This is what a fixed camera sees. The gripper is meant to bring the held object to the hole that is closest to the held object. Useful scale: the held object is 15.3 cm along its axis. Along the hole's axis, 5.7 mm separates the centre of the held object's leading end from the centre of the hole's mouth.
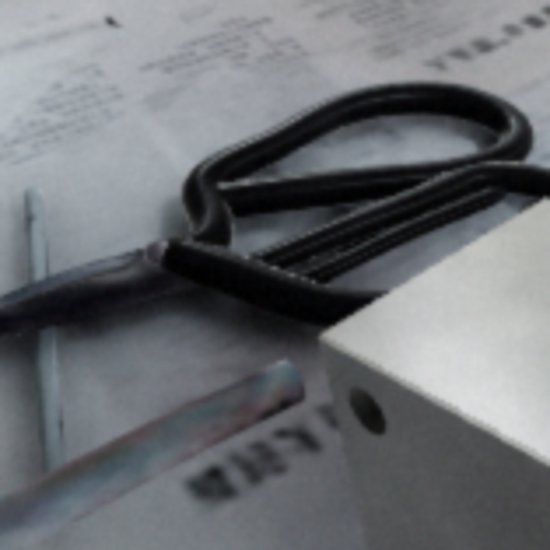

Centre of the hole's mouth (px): [367, 411]
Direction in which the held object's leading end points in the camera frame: [0.76, -0.45, 0.48]
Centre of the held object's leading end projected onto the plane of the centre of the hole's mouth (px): [336, 353]
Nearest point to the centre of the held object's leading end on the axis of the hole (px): [325, 439]

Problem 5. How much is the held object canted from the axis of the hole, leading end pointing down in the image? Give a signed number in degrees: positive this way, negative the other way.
4

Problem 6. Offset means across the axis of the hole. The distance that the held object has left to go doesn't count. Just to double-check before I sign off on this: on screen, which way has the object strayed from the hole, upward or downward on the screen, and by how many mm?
Upward, 6.7 mm

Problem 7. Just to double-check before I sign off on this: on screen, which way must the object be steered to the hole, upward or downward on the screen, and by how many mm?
Downward, 6.7 mm

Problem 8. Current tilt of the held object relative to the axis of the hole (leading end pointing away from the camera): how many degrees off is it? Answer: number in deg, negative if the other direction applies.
4

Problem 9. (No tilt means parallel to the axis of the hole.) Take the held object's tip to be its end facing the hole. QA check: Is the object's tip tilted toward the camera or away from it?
The tip is tilted 4° away from the camera.
